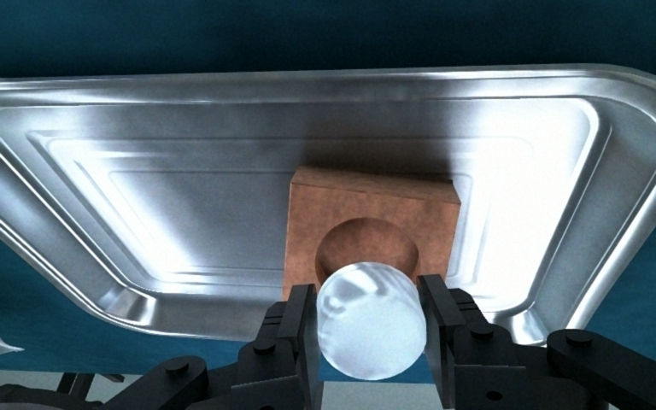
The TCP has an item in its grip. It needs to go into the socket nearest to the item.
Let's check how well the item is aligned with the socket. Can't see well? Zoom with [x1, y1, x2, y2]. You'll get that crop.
[230, 160, 480, 410]
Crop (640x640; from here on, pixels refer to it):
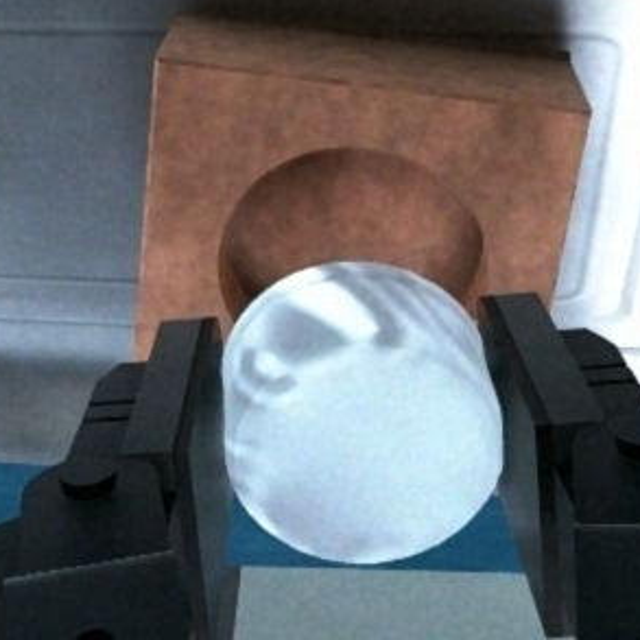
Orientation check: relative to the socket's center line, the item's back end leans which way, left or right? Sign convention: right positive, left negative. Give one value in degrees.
+4
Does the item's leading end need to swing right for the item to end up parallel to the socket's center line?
Yes
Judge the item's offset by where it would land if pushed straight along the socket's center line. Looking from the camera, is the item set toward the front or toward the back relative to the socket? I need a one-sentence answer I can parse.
It is set toward the back.
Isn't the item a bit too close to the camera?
No
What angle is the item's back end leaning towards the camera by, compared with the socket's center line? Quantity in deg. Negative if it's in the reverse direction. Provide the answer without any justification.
-2
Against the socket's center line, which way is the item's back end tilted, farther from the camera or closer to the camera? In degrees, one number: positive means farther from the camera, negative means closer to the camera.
+2
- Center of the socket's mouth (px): [351, 271]
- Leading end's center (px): [353, 373]
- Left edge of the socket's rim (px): [217, 265]
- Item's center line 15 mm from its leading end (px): [360, 450]
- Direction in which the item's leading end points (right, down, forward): [0.02, -0.38, 0.92]
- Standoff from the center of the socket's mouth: 19.9 mm
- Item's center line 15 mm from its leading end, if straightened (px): [350, 446]
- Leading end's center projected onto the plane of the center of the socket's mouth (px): [356, 294]
